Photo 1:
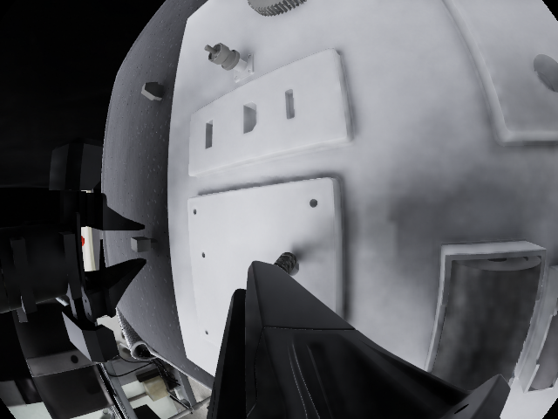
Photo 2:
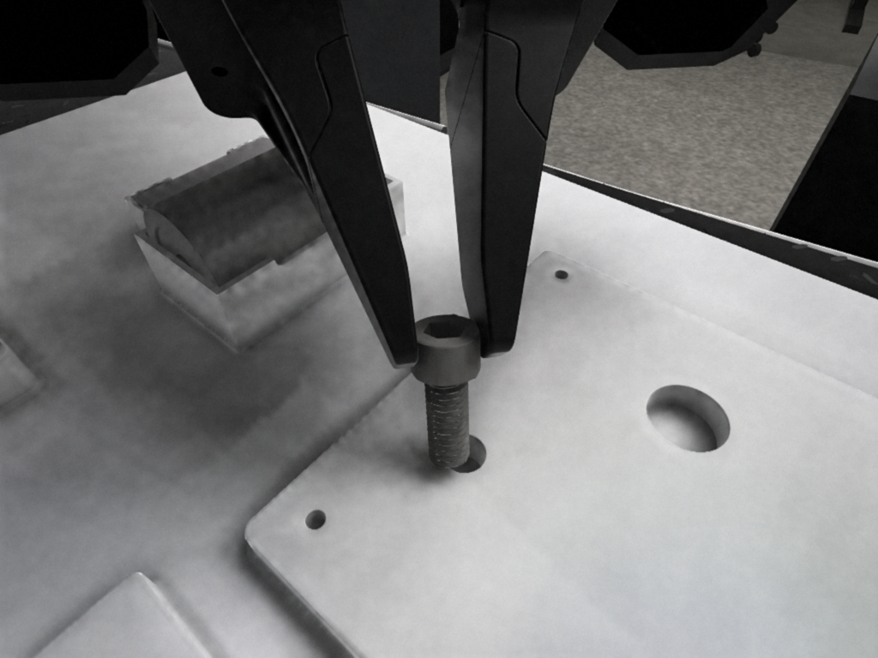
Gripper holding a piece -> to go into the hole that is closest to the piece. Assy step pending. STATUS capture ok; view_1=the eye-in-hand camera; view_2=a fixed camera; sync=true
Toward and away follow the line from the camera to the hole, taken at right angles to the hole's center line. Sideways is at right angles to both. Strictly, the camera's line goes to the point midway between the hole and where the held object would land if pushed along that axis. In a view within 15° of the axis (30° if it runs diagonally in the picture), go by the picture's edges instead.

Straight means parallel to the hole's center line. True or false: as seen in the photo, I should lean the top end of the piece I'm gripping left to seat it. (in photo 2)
False
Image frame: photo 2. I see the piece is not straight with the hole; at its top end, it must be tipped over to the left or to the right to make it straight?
It must be tipped to the right.
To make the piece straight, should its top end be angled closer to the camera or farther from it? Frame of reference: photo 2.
It should be angled closer to the camera.
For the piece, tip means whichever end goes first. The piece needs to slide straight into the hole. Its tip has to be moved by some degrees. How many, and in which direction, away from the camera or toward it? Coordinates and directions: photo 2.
19.7 degrees, away from the camera.
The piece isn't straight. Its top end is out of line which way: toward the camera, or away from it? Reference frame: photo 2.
away
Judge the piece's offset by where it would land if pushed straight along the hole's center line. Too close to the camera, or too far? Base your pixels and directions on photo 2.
Too close.
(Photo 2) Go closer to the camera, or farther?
Farther.
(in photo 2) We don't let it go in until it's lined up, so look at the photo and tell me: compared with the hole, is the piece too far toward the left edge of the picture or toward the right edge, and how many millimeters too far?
Toward the left edge, 3 mm
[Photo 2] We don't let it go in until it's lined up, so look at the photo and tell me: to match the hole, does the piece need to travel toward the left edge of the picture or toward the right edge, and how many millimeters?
Toward the right edge, 3 mm
